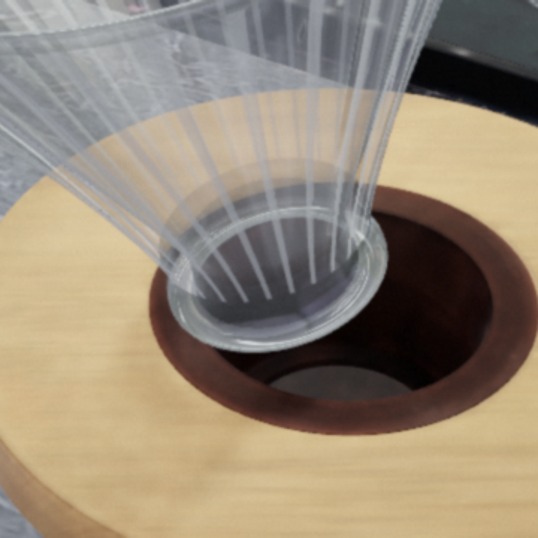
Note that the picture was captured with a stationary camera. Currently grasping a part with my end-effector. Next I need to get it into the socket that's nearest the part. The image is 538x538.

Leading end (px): (278, 276)
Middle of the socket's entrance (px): (343, 298)
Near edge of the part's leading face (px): (276, 354)
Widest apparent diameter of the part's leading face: 224 px
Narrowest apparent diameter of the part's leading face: 145 px
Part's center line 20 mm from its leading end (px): (247, 174)
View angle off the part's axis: 50°
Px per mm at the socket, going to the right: 6.3
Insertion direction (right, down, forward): [-0.02, 0.77, 0.63]
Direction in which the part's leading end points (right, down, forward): [0.21, 0.73, 0.65]
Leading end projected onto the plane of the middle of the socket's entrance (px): (277, 341)
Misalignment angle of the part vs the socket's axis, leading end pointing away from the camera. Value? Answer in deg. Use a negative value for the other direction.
3
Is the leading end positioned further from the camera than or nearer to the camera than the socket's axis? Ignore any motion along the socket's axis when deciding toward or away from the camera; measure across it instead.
Nearer
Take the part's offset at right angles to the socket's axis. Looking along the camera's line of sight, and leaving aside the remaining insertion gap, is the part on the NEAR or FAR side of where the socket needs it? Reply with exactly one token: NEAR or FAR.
NEAR
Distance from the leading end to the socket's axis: 14.7 mm
